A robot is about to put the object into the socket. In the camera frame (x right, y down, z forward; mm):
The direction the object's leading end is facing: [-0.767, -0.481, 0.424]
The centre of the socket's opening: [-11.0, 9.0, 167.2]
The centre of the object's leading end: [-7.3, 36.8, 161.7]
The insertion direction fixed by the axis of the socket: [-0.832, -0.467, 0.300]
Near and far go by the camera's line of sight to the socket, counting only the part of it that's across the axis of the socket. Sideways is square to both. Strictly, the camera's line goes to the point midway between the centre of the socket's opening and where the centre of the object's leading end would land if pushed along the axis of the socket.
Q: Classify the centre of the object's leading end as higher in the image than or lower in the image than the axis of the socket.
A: lower

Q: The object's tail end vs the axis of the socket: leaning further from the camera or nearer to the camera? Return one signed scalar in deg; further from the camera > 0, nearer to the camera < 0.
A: -7.2

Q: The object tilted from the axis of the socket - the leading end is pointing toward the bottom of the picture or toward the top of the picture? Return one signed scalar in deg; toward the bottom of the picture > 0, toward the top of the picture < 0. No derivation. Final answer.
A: -3.7
